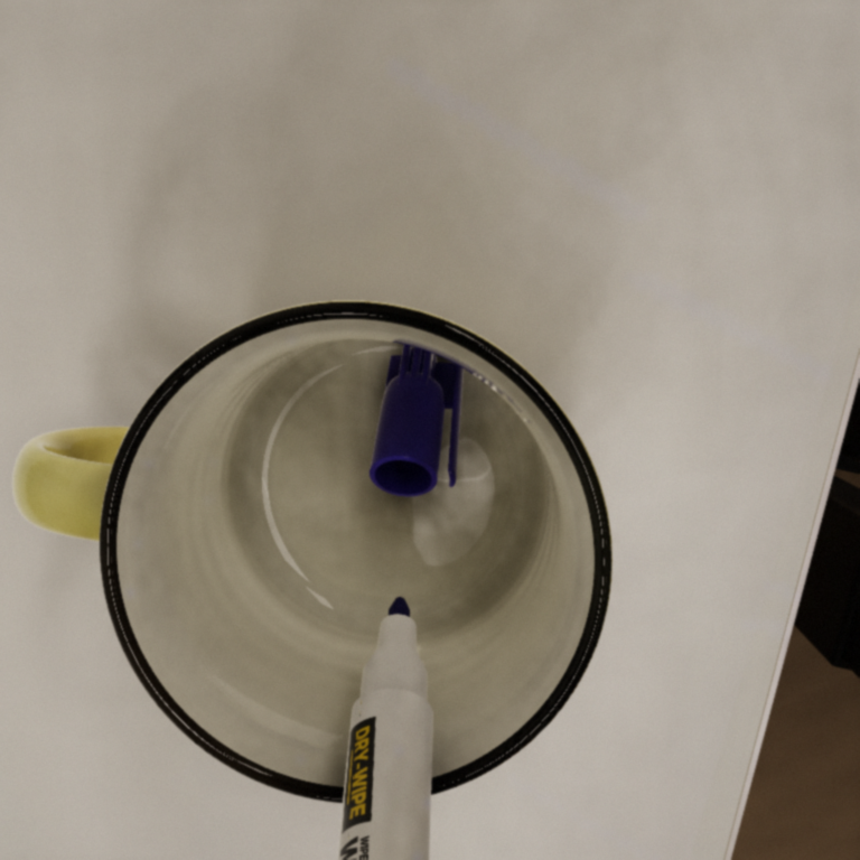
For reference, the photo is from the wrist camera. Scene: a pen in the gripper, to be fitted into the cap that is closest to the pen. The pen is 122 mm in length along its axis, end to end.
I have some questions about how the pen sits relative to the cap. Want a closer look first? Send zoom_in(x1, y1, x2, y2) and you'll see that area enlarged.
zoom_in(210, 430, 550, 770)
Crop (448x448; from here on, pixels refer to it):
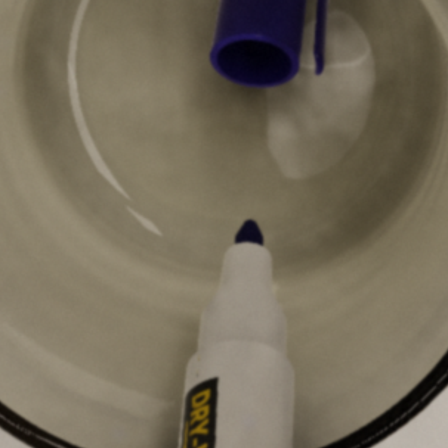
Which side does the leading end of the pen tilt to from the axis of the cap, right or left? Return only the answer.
Left
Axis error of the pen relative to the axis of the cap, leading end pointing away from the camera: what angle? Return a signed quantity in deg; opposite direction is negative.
13.8
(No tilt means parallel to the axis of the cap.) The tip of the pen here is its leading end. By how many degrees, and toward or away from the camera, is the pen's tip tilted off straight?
13.8 degrees, away from the camera.
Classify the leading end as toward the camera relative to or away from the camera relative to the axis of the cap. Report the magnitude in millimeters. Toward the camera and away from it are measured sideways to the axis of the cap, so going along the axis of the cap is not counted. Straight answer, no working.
Toward, 3 mm
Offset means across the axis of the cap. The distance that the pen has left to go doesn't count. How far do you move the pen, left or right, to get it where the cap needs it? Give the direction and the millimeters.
3 mm left
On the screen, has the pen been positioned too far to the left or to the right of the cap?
It has been positioned too far to the right.
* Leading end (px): (250, 221)
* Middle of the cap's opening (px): (254, 62)
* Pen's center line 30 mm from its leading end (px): (239, 383)
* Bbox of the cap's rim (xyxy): [216, 39, 292, 84]
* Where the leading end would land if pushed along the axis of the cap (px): (272, 53)
